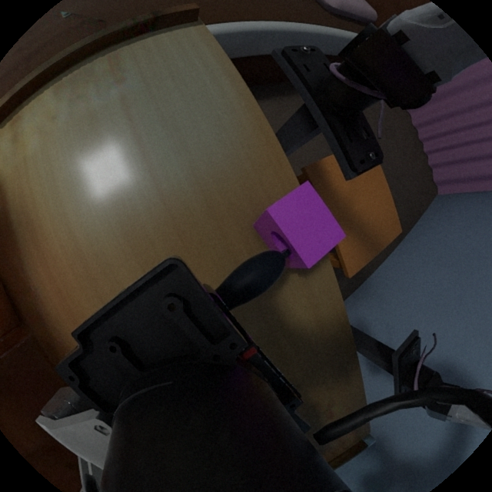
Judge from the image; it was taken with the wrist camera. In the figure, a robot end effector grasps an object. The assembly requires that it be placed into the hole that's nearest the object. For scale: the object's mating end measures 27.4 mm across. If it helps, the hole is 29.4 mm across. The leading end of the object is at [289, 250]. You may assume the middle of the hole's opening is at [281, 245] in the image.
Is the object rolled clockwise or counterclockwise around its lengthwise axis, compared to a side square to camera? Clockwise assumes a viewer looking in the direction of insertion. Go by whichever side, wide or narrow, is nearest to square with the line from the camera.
Clockwise
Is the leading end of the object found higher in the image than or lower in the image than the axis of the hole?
Lower
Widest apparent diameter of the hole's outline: 35 px
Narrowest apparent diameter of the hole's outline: 10 px
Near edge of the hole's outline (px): [286, 241]
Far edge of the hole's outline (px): [278, 248]
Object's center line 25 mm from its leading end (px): [264, 269]
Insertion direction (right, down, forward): [0.80, -0.58, 0.16]
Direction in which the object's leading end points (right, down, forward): [0.80, -0.57, 0.20]
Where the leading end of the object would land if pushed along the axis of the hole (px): [289, 249]
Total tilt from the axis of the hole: 3°
